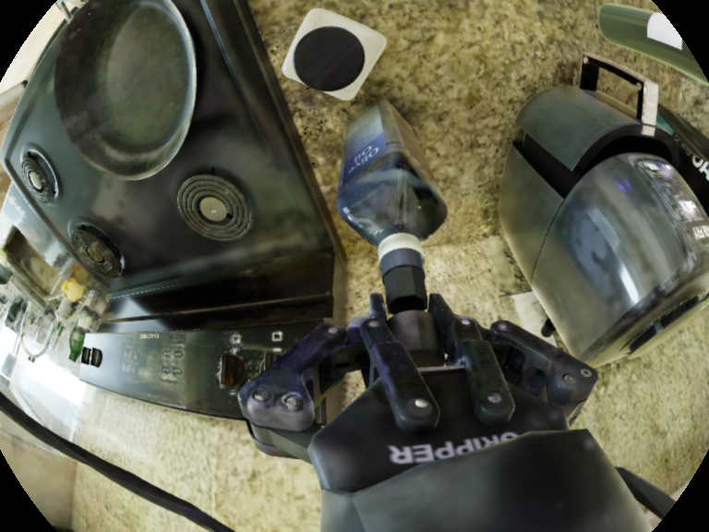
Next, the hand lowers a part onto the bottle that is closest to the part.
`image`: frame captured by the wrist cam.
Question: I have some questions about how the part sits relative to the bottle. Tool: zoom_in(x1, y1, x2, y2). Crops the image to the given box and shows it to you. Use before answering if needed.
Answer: zoom_in(320, 270, 440, 390)
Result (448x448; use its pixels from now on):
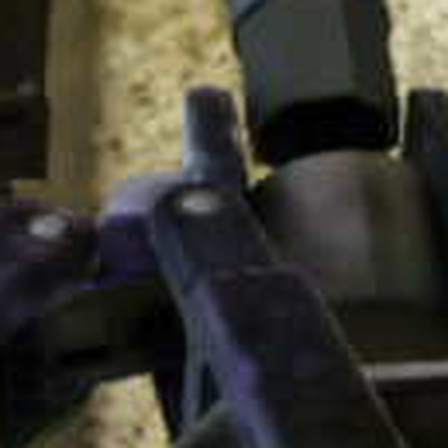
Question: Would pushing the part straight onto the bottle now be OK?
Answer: Not yet. Swing the part's tail end 11 degrees to the far side, pivoting on its leading end. Move the part 2 mm to the far side. Then push it straight on.
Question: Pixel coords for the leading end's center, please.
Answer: (335, 221)
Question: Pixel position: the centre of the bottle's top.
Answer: (324, 137)
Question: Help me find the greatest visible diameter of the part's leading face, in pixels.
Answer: 211 px
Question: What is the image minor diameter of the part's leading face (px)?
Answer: 131 px
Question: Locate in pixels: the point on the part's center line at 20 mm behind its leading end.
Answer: (350, 331)
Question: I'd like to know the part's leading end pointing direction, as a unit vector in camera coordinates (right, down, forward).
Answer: [0.03, -0.61, 0.79]
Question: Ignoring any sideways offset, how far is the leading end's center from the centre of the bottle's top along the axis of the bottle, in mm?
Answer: 17 mm
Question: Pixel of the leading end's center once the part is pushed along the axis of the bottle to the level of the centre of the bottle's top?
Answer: (324, 129)
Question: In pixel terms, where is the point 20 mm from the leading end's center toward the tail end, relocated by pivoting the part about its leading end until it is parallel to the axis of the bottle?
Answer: (348, 343)
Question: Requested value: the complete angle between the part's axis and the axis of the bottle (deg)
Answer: 11 degrees
